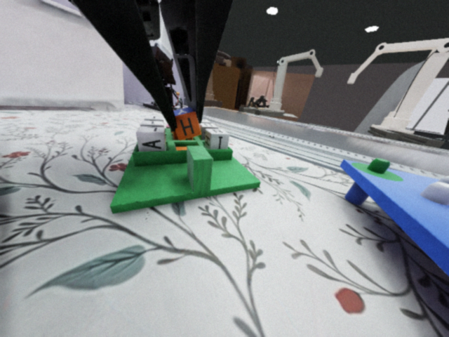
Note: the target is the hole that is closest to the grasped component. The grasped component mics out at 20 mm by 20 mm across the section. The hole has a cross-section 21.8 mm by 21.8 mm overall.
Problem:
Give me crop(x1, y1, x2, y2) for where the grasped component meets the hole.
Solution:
crop(120, 100, 220, 200)
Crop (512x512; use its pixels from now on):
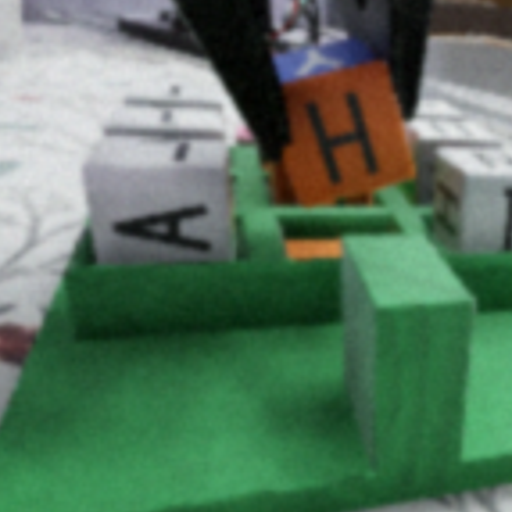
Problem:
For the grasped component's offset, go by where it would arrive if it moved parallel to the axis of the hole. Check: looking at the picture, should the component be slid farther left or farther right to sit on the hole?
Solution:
Farther left
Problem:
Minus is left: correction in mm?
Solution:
-1.5 mm
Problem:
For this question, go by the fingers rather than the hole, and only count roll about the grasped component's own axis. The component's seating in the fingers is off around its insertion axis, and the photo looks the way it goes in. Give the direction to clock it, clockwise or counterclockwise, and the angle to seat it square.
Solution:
counterclockwise, 8°
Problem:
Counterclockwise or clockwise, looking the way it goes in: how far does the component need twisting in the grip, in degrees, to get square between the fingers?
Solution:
counterclockwise, 8 degrees
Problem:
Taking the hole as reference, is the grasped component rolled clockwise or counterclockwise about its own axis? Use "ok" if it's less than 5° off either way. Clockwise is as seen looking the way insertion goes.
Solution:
ok
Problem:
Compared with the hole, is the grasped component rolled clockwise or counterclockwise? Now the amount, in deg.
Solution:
2° clockwise
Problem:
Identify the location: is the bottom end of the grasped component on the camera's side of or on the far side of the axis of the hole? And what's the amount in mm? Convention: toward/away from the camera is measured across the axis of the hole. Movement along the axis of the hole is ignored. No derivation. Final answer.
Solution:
4.2 mm to the camera's side
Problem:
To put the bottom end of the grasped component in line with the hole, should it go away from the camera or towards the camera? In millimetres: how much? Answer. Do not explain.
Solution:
4.2 mm away
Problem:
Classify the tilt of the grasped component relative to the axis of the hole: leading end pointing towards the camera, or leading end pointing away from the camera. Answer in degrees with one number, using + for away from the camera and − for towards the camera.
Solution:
+8
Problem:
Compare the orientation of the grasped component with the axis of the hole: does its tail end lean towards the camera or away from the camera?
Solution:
Towards
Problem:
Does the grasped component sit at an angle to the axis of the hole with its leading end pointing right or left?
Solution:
Right
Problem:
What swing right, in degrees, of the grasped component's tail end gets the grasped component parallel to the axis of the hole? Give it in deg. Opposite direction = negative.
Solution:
+16
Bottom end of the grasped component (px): x=352, y=174
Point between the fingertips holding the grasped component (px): x=334, y=124
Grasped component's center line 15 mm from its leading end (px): x=325, y=90
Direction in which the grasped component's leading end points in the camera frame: [0.13, 0.76, 0.63]
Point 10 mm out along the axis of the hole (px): x=343, y=182
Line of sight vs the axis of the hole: 71°
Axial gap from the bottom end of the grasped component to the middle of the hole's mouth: 12.7 mm
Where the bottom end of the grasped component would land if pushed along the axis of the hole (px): x=352, y=241
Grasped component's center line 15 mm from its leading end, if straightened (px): x=351, y=86
